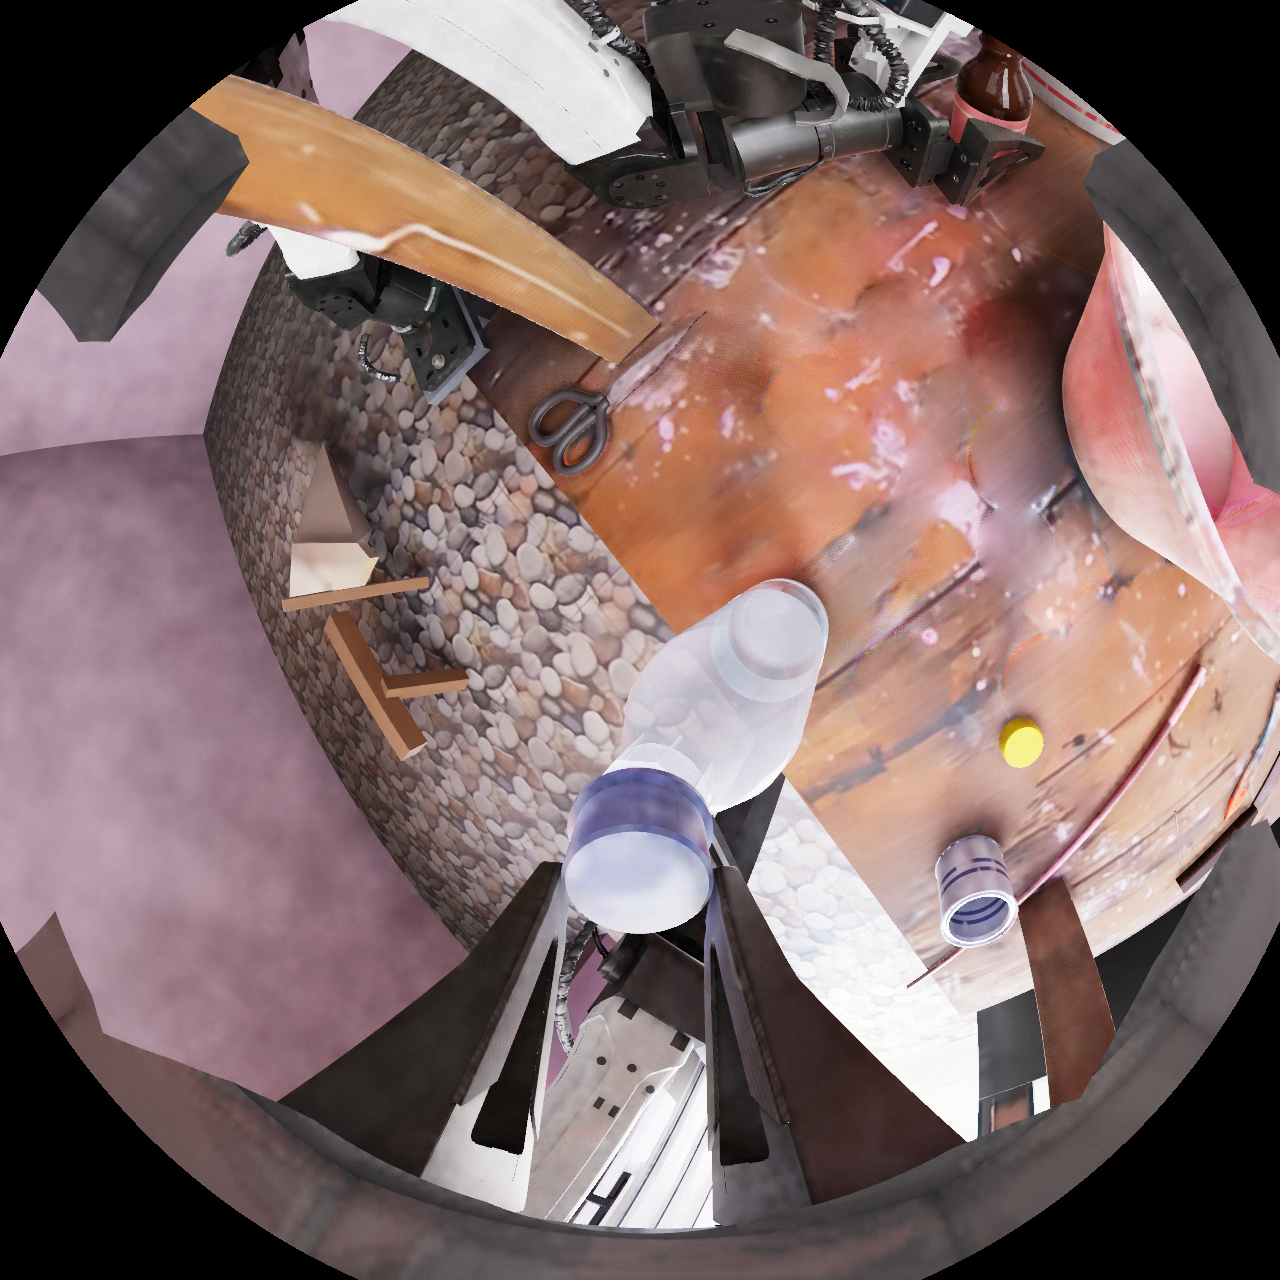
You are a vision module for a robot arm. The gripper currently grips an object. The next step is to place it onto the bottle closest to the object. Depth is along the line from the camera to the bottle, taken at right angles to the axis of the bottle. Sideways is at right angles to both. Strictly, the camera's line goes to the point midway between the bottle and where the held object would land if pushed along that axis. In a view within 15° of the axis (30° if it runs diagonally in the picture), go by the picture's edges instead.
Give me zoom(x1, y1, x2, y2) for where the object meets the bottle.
zoom(520, 730, 780, 990)
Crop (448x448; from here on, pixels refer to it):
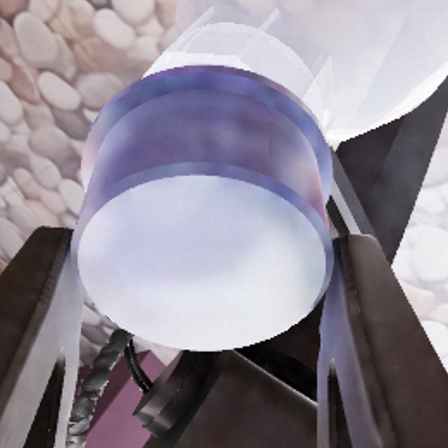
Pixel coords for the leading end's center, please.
[207, 171]
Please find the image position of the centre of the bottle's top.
[213, 134]
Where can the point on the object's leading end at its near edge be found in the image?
[269, 78]
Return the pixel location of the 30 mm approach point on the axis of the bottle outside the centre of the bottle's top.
[104, 264]
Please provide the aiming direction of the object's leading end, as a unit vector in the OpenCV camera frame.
[0.03, -0.23, 0.97]
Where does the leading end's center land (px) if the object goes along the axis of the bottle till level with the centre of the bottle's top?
[229, 142]
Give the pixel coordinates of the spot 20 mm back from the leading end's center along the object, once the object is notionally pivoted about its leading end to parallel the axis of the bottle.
[134, 262]
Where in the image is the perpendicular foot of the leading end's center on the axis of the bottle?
[191, 161]
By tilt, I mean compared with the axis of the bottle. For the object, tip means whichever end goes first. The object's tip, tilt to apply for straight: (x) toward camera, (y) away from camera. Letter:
x
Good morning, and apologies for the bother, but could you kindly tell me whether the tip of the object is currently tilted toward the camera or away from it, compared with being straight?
Away
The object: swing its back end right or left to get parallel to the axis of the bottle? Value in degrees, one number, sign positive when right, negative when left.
-19.0
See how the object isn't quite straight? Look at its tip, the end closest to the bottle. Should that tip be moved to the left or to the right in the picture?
Right
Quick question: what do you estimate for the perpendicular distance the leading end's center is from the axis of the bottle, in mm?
2.5 mm
